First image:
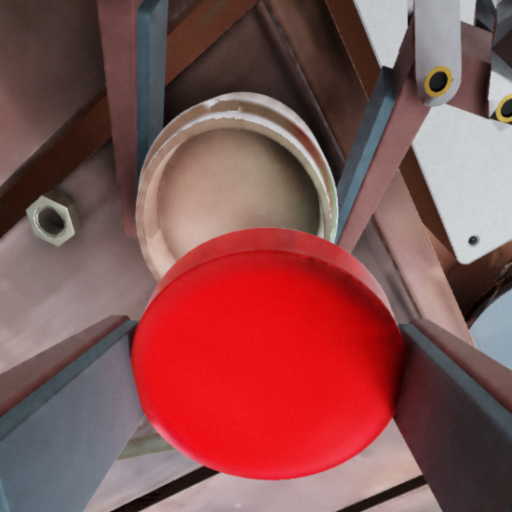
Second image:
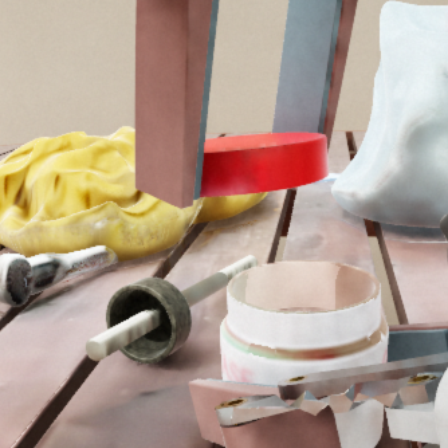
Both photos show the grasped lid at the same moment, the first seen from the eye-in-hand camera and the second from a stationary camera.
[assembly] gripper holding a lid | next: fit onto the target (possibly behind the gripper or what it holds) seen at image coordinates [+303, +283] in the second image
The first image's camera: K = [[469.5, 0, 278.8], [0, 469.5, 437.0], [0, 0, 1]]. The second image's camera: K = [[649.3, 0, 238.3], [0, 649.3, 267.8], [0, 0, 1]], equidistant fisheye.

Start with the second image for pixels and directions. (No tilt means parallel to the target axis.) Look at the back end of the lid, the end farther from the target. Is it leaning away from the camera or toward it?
Away
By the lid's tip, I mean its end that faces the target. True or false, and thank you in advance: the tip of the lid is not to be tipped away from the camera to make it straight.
False
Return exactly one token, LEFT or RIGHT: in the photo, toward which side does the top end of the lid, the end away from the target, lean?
LEFT
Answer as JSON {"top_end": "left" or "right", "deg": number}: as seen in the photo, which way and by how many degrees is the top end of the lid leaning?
{"top_end": "left", "deg": 3}
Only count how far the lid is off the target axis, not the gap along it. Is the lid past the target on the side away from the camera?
Yes
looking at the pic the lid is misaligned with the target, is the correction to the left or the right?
to the right
